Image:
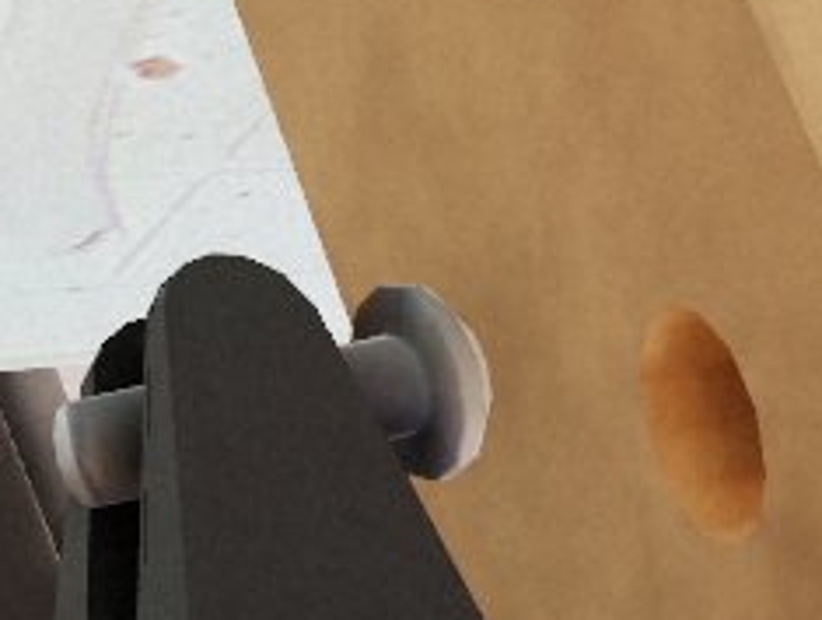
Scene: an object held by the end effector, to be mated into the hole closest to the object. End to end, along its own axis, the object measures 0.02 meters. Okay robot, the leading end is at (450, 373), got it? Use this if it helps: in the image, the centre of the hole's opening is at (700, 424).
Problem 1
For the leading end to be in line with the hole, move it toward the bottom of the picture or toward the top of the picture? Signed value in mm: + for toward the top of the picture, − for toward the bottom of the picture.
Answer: -5.0
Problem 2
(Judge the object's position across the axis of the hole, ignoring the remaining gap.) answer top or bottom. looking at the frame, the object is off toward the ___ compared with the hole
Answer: top
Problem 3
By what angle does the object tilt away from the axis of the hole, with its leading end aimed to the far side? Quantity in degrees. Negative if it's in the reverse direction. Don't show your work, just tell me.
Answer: 13
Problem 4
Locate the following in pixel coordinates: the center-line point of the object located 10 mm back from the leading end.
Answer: (275, 411)
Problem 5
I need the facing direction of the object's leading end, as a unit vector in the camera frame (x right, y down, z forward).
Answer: [0.82, -0.16, 0.55]
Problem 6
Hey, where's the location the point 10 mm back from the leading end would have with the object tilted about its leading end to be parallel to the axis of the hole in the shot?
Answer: (255, 415)
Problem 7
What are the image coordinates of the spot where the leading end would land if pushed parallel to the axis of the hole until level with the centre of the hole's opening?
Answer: (680, 324)
